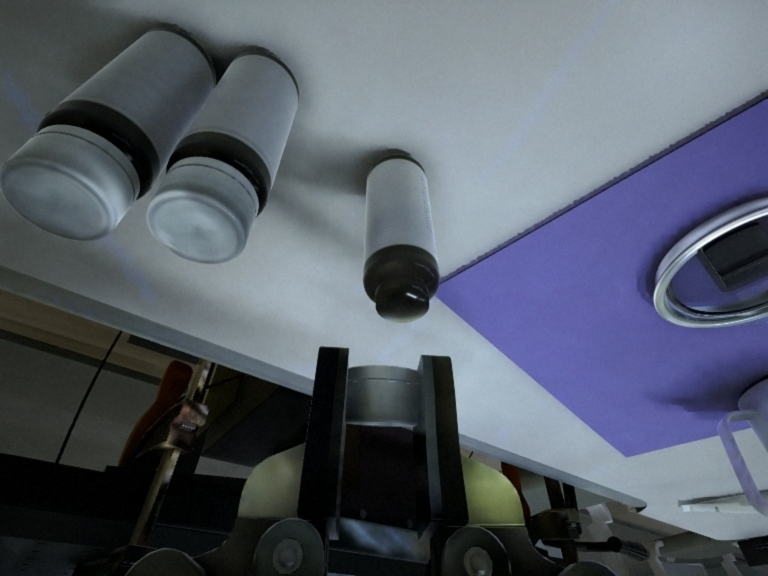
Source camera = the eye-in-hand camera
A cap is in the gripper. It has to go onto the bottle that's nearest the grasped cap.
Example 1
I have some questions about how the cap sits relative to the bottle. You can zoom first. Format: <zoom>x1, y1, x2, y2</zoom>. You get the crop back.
<zoom>300, 270, 540, 510</zoom>
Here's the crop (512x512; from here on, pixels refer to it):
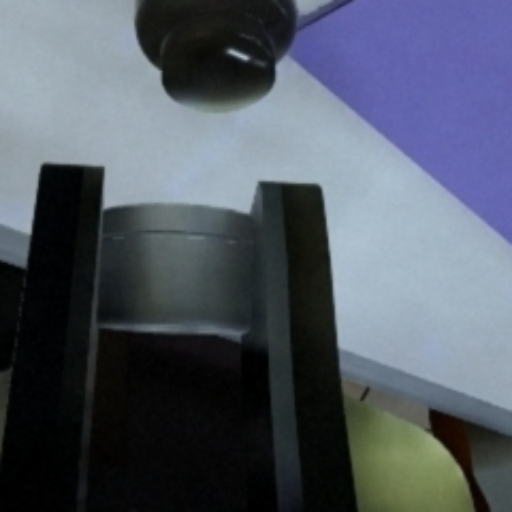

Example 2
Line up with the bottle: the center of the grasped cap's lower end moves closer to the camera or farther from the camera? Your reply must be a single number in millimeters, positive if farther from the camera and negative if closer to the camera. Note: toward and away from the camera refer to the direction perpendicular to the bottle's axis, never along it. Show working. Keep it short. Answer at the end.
Leading end at (178, 219), bottle at (218, 77)
Gap along the axis ≈ 19.4 mm
Pushed straight on, it lands at (177, 100)
Its miss has a component of 21.3 px farther from the camera
Scale that way ≈ 4.47 px/mm
Offset = 21.3 / 4.47 = 4.8 mm
Answer: -4.8

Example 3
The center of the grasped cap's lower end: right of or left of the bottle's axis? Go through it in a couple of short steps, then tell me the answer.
Leading end at (178, 219), bottle at (218, 77)
Gap along the axis ≈ 19.4 mm
Pushed straight on, it lands at (177, 100)
Its miss has a component of 41.6 px left
Scale that way ≈ 7.08 px/mm
Offset = 41.6 / 7.08 = 5.9 mm
Answer: Left

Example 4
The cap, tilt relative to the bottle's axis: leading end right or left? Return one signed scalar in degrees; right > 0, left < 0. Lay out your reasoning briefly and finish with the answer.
Leading end at (178, 219)
10 mm back along its center line: (174, 300)
If it were straight, that would be at (178, 292)
The difference has a component of 4.8 px left
At about 8.18 px/mm, that's 4.8 / 8.18 = 0.6 mm
Its tail end leans asin(0.6 / 10) = 3° that way, so its leading end points right
Answer: +3

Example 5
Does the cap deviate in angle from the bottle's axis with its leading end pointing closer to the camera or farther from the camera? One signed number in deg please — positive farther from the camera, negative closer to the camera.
-20

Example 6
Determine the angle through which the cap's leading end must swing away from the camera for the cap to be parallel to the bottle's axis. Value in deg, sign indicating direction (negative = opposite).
+20

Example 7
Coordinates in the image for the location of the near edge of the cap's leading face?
(173, 202)

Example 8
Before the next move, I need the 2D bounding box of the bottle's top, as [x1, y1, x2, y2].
[160, 38, 276, 113]

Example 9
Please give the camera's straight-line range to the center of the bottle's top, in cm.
12.1 cm

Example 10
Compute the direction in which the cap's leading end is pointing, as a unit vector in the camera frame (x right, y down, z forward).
[0.04, -0.93, 0.37]
